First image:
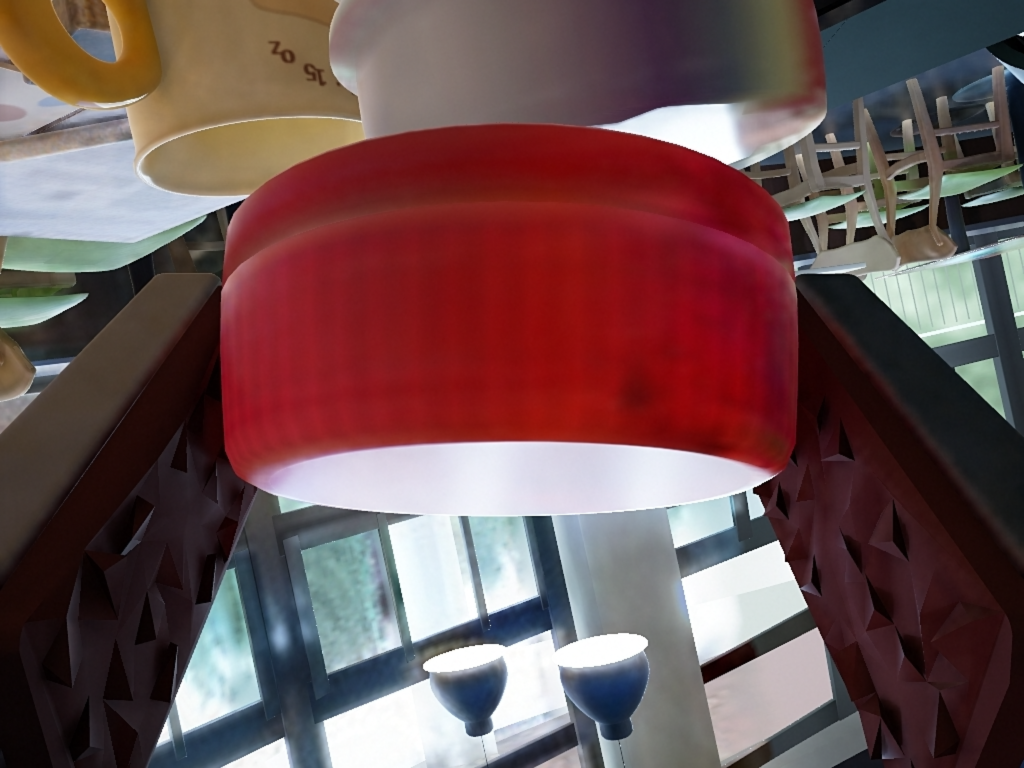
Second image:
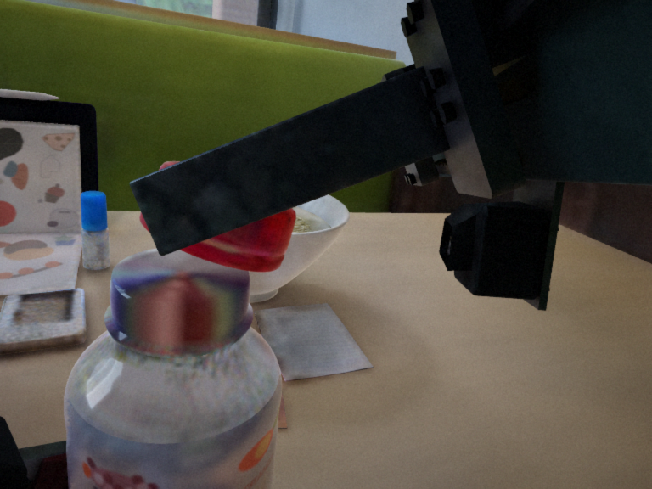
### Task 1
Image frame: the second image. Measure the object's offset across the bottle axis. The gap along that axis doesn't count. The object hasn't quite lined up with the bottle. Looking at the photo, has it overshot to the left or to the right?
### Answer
It has overshot to the right.
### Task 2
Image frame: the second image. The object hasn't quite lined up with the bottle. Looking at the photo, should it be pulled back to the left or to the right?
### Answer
It should be pulled back to the left.
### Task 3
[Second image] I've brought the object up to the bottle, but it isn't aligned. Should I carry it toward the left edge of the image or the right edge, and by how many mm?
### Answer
The left edge, 7.6 mm
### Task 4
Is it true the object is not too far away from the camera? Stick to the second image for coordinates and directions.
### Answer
No
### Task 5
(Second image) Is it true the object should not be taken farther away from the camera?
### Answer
Yes
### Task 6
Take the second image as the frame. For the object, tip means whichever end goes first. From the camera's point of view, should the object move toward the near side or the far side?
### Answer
Toward the near side.
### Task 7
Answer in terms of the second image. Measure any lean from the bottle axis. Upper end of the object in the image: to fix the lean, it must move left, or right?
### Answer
left
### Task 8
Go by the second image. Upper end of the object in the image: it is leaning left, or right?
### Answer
right
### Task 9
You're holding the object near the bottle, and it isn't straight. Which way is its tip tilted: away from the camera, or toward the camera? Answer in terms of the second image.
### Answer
toward
